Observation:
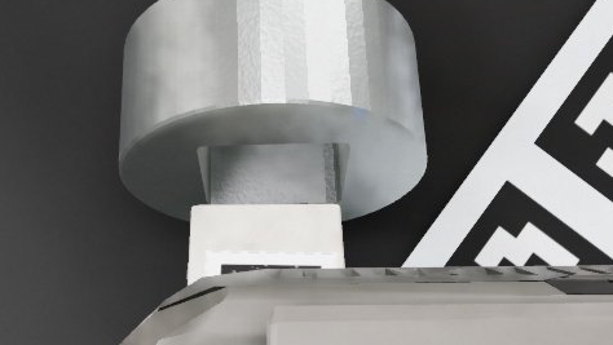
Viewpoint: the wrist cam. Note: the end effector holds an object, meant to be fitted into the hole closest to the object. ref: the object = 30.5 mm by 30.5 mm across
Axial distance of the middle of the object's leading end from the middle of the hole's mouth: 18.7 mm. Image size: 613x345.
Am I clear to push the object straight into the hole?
No. Swing the object's back end 14° away from the viewer, pivoting on its leading end. Shift the object 2 mm to the right and 6 mm away from the viewer. Then guide it straight in.

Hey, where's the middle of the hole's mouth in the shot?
(274, 176)

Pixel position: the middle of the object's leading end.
(265, 243)

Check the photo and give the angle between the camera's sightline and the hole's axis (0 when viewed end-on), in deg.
65°

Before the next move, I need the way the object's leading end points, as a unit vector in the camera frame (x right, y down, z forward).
[-0.04, -0.79, 0.61]

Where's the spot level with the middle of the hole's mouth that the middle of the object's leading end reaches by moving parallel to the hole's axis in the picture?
(263, 165)
